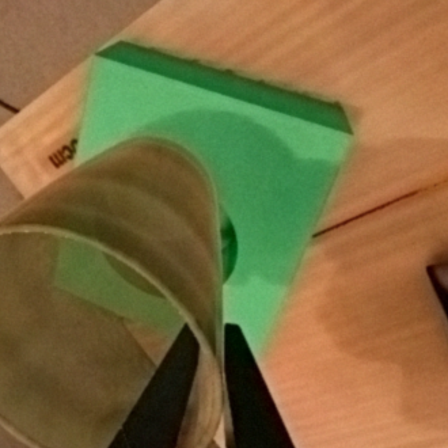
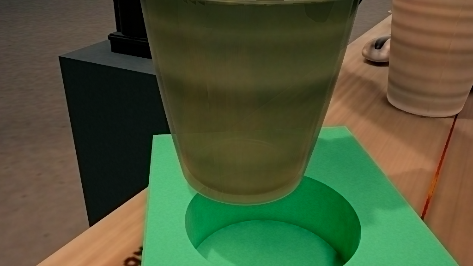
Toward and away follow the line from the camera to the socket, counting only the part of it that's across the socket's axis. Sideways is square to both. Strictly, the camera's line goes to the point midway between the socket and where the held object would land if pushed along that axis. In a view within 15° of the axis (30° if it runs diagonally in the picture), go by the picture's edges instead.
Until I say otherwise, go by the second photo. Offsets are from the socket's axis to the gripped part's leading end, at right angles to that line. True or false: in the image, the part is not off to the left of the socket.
False

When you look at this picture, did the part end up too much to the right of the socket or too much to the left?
left

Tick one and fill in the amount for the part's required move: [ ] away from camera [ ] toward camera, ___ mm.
Toward camera, 25.2 mm

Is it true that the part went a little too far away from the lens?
Yes

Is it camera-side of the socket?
No.
